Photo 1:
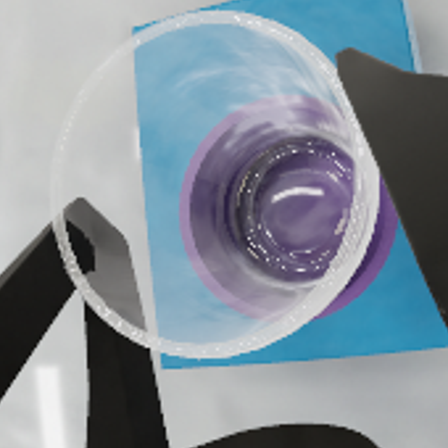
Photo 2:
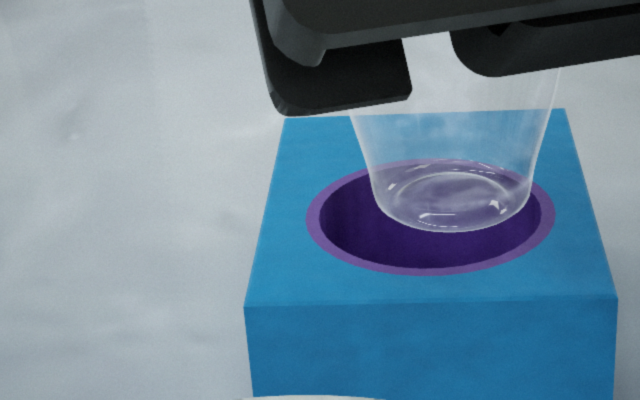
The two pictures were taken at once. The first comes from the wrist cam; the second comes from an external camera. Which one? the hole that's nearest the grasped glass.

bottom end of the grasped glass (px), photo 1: [300, 209]
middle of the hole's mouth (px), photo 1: [283, 207]
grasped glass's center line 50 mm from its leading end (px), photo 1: [213, 183]
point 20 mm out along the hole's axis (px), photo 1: [254, 200]
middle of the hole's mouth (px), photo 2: [429, 212]
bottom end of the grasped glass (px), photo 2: [451, 202]
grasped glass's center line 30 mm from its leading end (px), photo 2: [448, 73]
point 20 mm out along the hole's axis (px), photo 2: [426, 129]
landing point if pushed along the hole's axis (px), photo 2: [452, 214]
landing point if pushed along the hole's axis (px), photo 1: [303, 210]
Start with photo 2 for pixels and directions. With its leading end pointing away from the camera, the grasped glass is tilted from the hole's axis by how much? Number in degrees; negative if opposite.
-0.8
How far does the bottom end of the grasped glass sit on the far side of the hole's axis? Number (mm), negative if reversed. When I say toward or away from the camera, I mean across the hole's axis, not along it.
-1.3
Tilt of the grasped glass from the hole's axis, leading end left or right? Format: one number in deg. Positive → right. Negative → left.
+0.2
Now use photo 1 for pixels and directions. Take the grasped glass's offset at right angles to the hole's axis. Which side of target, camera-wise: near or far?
Near.
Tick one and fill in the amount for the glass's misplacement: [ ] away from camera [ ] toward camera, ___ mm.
Toward camera, 5.1 mm
